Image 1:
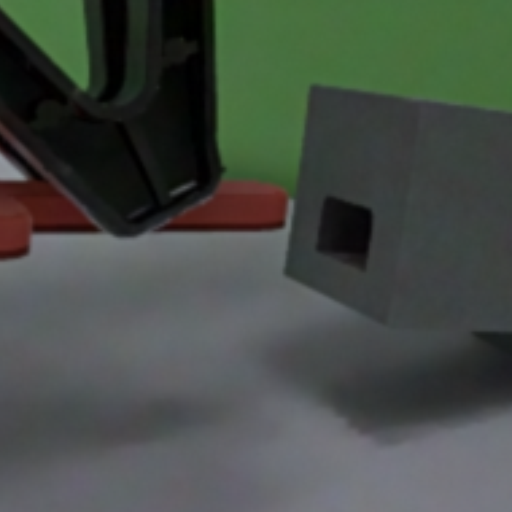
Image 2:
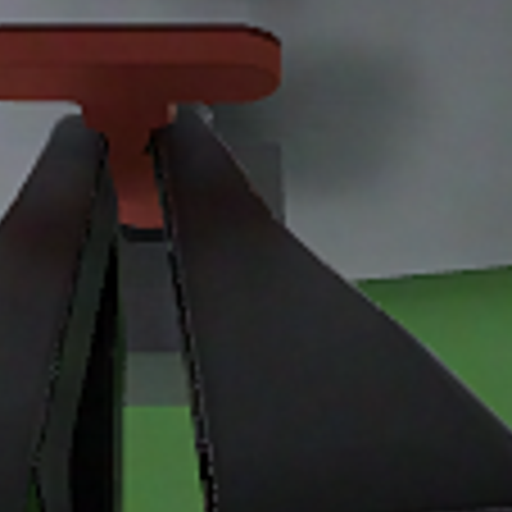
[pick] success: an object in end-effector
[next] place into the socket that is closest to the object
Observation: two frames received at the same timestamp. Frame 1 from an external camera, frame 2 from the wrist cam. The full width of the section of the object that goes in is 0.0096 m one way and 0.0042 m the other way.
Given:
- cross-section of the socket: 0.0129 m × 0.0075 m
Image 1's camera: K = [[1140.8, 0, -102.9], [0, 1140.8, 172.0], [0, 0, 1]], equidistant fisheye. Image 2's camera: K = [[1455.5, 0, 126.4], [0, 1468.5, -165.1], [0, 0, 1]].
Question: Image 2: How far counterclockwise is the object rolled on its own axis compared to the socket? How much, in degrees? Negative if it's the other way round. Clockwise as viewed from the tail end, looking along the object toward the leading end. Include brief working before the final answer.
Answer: Across its leading end, its midline runs from x=120, y=212 to x=176, y=213
Matched to the socket, that would run from x=120, y=213 to x=176, y=211
So it's rolled about 3° clockwise
So: -3
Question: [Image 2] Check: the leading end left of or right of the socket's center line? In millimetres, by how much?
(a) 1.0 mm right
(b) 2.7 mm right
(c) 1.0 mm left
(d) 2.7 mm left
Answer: d
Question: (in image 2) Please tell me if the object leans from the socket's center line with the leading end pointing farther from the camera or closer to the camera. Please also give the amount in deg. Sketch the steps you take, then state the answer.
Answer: If it were straight, the object would be seen about 17° from end-on
It's seen about 21° from end-on
Its tail end leans 21 - 17 = 4° farther from the camera, so its leading end points closer to the camera
So: 4° closer
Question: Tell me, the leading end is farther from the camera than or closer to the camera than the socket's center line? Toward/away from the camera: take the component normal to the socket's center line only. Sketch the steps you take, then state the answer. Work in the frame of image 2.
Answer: Image 2: leading end at x=148, y=212, socket at x=170, y=212
Image 1: leading end at x=283, y=204, socket at x=344, y=231
Let g be the gap along the axis, d the offset away from image 2's camera, and s the offset to the right in image 2
s ≈ -2.7 mm
In image 2 it looks 0.5 mm out along the axis: 0.29 g + 0.96 d + 0.02 s = 0.5
In image 1 it looks 7.5 mm out along the axis: 0.86 g - 0.02 d + 0.52 s = 7.5
Solving: g = 10.3 mm, d = -2.5 mm
So: closer
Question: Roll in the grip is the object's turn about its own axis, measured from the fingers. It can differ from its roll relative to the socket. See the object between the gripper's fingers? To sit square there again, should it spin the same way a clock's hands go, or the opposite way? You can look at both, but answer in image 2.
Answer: It should spin the opposite way to a clock's hands, by 7°.
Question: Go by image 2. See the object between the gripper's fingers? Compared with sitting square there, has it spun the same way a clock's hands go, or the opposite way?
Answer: It has spun the same way as a clock's hands, by 7°.
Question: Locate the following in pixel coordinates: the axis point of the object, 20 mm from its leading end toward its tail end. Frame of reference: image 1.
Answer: x=126, y=205
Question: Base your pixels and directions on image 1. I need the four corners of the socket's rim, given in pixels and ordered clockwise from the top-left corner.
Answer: x=324, y=193, x=375, y=210, x=365, y=272, x=315, y=250
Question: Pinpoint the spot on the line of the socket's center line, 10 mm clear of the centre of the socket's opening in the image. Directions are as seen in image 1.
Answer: x=274, y=226
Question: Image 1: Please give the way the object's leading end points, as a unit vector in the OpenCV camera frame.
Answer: [0.99, 0.00, 0.15]
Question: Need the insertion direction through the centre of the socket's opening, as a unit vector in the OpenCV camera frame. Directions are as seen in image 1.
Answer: [0.99, 0.08, 0.15]
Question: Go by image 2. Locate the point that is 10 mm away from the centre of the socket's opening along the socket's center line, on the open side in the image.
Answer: x=166, y=188
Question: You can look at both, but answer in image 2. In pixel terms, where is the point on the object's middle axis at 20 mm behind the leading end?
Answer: x=134, y=144
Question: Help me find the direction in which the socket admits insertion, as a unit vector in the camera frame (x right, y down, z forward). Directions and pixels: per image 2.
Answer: [0.08, 0.51, 0.86]
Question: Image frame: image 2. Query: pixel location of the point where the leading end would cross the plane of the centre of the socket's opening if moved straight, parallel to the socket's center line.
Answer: x=153, y=236
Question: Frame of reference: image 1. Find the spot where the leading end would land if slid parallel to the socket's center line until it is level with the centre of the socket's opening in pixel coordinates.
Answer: x=356, y=210
